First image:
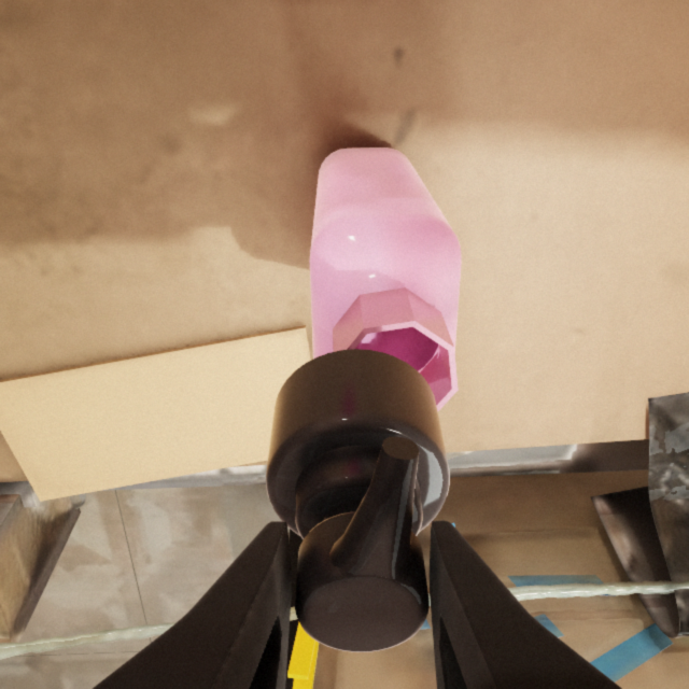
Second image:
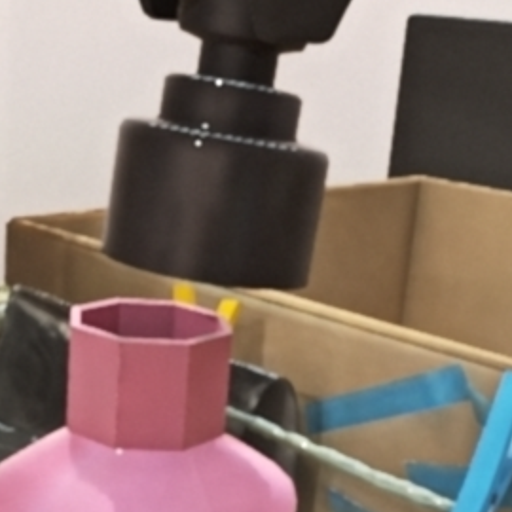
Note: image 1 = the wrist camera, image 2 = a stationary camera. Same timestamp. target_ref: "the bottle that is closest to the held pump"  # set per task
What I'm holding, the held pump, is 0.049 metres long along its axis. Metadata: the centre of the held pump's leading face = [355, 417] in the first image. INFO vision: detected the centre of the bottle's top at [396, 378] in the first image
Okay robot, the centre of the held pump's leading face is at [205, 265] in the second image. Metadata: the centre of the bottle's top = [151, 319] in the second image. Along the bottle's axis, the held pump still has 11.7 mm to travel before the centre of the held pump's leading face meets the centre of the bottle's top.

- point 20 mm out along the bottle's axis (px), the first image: [405, 427]
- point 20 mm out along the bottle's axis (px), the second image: [158, 206]

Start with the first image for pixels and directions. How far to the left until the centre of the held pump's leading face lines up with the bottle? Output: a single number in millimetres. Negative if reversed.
-10.2

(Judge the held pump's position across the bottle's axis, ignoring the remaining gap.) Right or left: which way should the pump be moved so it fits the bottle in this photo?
right
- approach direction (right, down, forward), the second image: [-0.09, 0.95, 0.31]
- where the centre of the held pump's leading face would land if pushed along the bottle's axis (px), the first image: [353, 389]
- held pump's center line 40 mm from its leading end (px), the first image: [360, 568]
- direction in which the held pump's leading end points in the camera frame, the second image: [-0.17, 0.95, 0.25]

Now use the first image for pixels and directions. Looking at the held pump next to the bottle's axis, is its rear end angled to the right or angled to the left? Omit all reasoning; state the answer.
left

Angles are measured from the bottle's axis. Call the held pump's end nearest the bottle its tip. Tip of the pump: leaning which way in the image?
Right
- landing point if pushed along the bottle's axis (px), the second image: [200, 332]

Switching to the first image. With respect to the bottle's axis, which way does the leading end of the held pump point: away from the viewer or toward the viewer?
toward
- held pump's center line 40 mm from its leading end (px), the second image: [244, 21]

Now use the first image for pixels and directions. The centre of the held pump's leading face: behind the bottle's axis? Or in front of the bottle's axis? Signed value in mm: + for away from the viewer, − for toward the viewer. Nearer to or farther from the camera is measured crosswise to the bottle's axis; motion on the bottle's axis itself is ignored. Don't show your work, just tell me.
1.6

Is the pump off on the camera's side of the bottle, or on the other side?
the other side

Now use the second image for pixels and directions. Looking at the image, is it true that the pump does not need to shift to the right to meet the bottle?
Yes

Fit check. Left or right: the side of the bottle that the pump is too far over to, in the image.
Right

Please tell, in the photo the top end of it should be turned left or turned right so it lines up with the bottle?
left

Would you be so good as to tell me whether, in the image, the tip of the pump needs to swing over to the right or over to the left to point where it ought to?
It needs to swing 5° over to the right.
